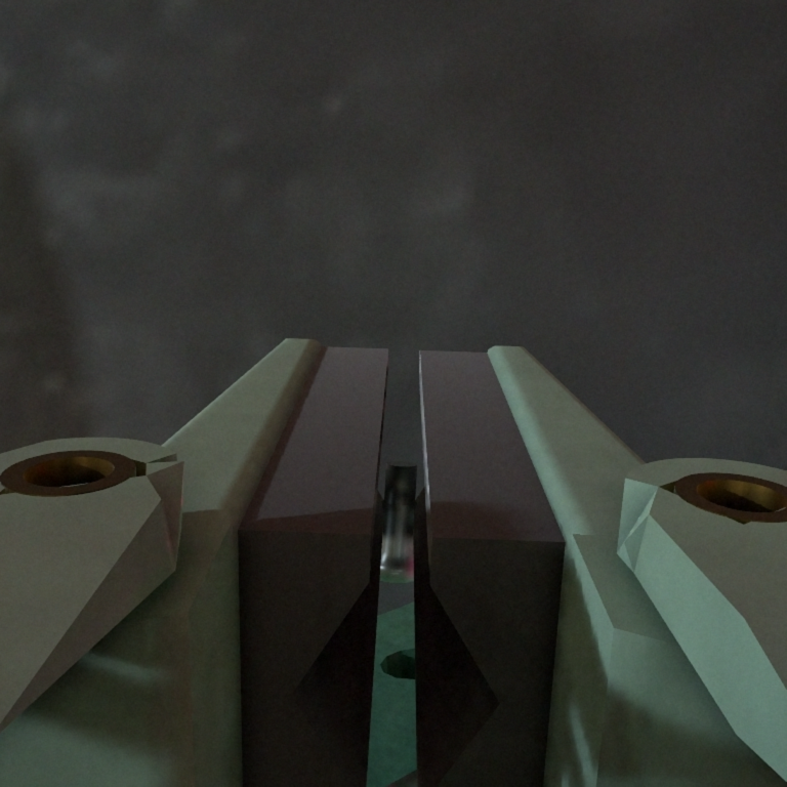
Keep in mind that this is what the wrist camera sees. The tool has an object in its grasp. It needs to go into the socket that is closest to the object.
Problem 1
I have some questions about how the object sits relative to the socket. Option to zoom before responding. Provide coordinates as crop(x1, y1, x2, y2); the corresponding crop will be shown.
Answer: crop(240, 350, 600, 710)
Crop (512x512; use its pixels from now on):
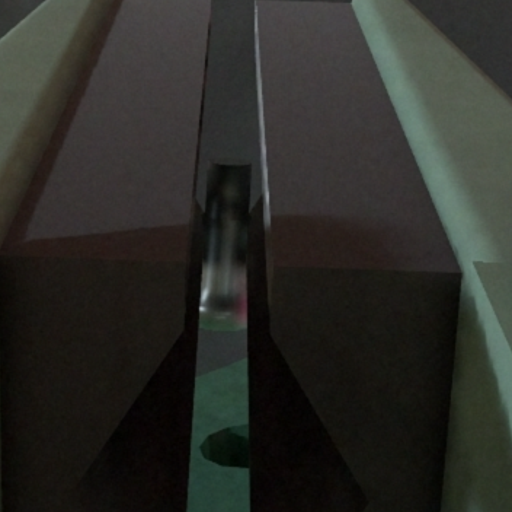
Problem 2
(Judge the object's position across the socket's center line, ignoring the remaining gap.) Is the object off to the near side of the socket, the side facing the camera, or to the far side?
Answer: far
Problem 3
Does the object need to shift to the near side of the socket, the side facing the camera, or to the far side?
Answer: near
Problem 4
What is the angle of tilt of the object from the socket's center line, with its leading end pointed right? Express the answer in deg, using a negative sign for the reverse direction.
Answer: -7
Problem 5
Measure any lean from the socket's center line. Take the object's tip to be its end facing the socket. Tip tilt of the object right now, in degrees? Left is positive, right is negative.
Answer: +7°
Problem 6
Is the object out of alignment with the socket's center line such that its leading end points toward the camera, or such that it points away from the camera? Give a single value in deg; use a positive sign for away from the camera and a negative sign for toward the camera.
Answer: -1
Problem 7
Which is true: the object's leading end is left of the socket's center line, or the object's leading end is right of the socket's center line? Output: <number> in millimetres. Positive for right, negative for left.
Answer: -1.6
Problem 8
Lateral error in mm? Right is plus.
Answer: -1.6 mm
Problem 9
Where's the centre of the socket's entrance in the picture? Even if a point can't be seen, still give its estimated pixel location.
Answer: (250, 444)
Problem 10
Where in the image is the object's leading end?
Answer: (220, 324)
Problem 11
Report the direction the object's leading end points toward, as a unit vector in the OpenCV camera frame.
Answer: [-0.05, 0.99, 0.09]
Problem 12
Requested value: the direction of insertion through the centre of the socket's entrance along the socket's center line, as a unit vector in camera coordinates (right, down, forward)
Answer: [0.08, 0.99, 0.12]
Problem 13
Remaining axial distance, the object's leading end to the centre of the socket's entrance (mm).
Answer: 9.8 mm
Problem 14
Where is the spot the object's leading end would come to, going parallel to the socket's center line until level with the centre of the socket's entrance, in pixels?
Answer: (229, 438)
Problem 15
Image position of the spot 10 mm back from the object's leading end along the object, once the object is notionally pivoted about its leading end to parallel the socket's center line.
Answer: (211, 205)
